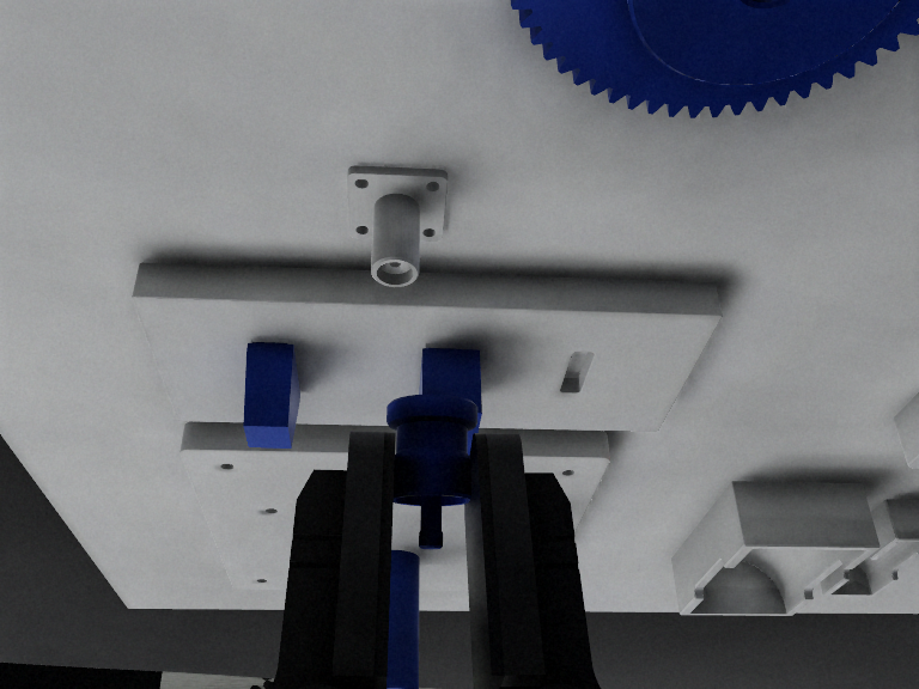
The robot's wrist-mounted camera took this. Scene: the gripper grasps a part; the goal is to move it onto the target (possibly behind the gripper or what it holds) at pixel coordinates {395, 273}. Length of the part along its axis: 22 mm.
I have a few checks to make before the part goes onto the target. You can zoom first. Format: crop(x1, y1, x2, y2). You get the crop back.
crop(300, 210, 700, 610)
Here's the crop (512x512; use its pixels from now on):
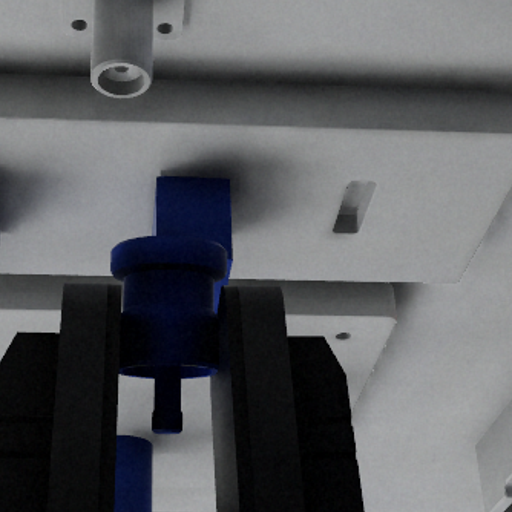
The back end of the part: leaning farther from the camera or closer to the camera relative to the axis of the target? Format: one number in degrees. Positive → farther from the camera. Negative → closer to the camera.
+15
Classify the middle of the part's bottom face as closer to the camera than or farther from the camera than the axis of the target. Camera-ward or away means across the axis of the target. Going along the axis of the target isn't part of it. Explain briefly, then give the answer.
Leading end at [169, 249], target at [121, 81]
Gap along the axis ≈ 24.0 mm
Pushed straight on, it lands at [168, 95]
Its miss has a component of 13.9 px farther from the camera
Scale that way ≈ 4.51 px/mm
Offset = 13.9 / 4.51 = 3.1 mm
Answer: Farther
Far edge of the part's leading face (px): [167, 263]
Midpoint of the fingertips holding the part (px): [168, 375]
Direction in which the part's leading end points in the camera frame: [0.00, -0.95, 0.31]
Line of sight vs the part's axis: 76°
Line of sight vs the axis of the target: 52°
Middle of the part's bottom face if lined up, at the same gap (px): [117, 236]
